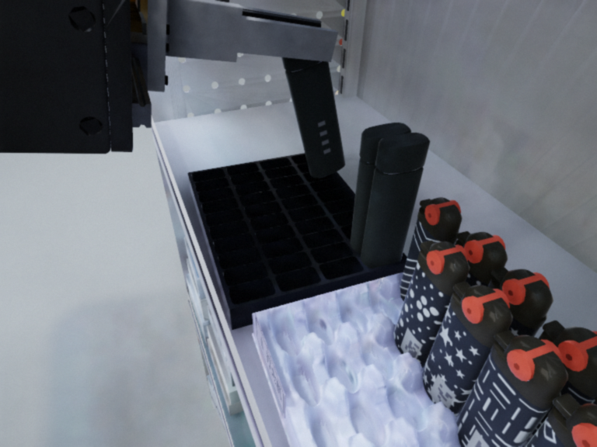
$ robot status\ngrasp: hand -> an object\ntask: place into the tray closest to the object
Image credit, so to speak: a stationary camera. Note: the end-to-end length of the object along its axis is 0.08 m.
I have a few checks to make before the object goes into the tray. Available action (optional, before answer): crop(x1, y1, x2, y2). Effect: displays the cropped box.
crop(210, 0, 510, 300)
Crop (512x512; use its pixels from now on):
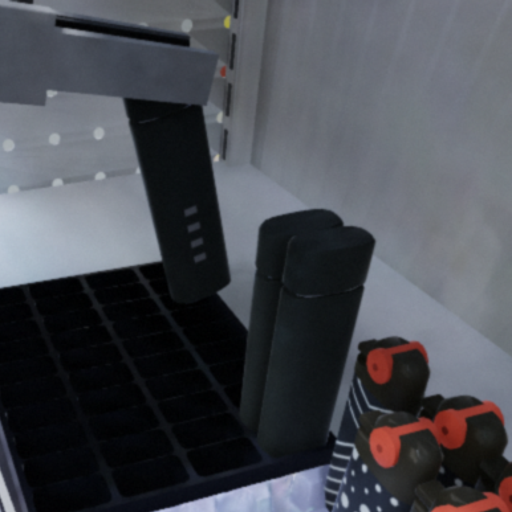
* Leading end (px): (201, 289)
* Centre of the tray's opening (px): (206, 324)
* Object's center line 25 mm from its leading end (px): (189, 230)
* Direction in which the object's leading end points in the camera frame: [0.21, 0.69, 0.69]
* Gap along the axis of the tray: 15.3 mm
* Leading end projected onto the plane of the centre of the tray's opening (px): (198, 325)
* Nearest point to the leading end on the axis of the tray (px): (209, 288)
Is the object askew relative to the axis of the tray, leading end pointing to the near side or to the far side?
Far side
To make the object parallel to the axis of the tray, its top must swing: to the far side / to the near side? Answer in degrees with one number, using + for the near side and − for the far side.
-7.5
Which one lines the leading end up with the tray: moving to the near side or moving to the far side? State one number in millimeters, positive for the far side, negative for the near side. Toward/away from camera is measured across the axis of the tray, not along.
1.2
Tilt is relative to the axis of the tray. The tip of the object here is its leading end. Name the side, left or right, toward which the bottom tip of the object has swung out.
right
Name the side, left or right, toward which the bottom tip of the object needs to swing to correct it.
left
